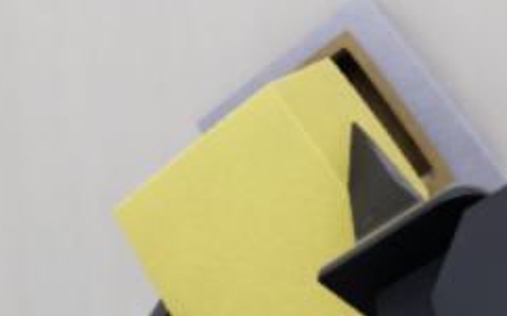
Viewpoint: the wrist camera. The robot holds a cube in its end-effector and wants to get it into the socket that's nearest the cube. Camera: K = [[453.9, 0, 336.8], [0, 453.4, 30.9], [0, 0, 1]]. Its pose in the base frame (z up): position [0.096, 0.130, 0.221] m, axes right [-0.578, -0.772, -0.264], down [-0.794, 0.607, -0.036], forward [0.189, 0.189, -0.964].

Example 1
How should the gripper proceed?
Swing the cube's rear end 2° to the left and 6° toward the top of the picture, pivoting on its leading end. Move the cube 1.3 mm to the right and 2.8 mm toward the top of the picture. Then push it straight in.
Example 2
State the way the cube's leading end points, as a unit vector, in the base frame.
[0.11, -0.02, -0.99]
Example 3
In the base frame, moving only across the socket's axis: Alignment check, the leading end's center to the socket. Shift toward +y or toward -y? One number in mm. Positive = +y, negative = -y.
-2.7
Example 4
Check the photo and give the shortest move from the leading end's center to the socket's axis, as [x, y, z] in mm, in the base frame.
[1.5, -2.7, 0.0]
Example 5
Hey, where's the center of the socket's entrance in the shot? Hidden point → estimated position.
[329, 152]
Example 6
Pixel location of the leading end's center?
[315, 168]
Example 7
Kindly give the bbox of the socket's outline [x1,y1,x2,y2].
[232, 45, 440, 260]
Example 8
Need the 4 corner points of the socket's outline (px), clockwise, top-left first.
[232, 132], [345, 45], [440, 175], [313, 260]
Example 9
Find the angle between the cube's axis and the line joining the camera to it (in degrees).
26
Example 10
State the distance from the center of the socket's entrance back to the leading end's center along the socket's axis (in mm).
14.8
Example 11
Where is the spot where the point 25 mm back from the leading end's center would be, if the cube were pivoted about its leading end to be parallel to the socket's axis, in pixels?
[291, 188]
